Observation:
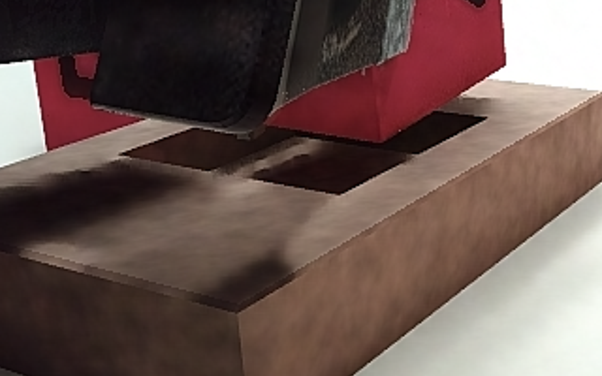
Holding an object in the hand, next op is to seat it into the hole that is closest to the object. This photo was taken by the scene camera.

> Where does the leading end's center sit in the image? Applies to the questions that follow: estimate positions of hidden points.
[356, 89]

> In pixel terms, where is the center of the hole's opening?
[311, 135]

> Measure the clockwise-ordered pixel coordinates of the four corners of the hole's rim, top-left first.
[115, 154], [291, 92], [489, 117], [340, 195]

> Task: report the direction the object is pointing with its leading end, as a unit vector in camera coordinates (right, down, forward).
[0.08, 0.92, 0.39]

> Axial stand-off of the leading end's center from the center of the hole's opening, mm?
5.6 mm

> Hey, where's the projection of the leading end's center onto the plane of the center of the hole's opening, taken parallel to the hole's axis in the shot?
[357, 113]

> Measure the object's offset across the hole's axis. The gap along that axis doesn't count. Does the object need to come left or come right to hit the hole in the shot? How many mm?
Left, 10.3 mm

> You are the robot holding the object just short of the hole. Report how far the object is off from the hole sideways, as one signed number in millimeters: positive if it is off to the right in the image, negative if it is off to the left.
+10.3 mm

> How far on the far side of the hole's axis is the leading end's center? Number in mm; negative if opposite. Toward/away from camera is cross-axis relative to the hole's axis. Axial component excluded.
15.4

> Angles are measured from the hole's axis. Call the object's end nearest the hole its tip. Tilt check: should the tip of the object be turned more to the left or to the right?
left

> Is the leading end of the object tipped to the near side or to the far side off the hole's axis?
far side

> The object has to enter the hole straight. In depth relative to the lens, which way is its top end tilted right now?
Toward the lens
